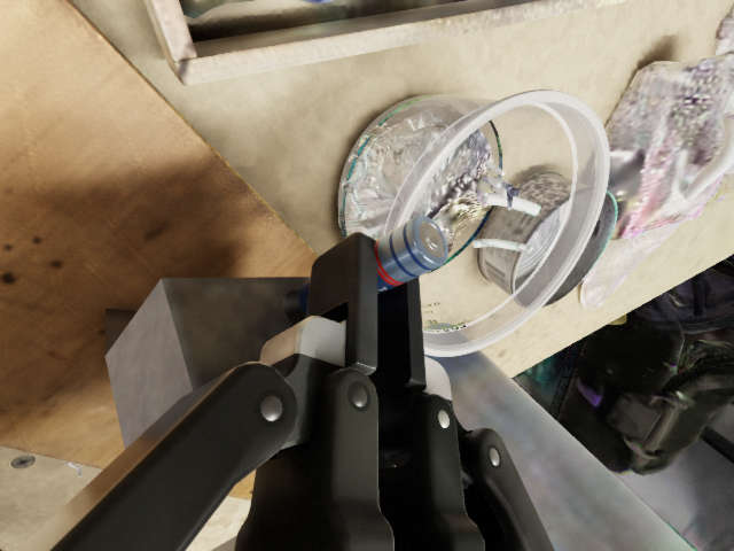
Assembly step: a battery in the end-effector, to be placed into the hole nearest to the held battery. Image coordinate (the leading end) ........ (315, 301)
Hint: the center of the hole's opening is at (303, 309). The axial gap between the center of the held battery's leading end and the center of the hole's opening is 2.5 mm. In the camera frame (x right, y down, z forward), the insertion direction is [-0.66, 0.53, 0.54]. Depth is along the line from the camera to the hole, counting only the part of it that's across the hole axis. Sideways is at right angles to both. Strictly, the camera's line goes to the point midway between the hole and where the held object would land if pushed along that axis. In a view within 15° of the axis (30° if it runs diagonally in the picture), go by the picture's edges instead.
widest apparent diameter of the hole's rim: 47 px
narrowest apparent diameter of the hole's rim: 32 px
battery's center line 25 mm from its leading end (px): (366, 274)
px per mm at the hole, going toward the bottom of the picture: 3.1
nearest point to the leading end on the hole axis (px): (307, 306)
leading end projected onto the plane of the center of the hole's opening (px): (310, 304)
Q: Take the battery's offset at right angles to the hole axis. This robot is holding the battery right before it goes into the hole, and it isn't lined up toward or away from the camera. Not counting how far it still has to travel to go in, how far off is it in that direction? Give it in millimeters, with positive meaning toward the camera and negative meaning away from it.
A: -4.2 mm
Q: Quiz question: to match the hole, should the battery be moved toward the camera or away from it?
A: Toward it
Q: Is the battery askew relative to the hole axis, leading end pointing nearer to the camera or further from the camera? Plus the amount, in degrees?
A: 9.1° further
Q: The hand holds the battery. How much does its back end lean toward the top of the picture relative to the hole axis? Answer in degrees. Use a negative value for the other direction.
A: -8.1
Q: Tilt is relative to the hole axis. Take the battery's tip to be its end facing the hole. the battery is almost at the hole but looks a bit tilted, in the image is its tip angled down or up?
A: its tip is angled up.
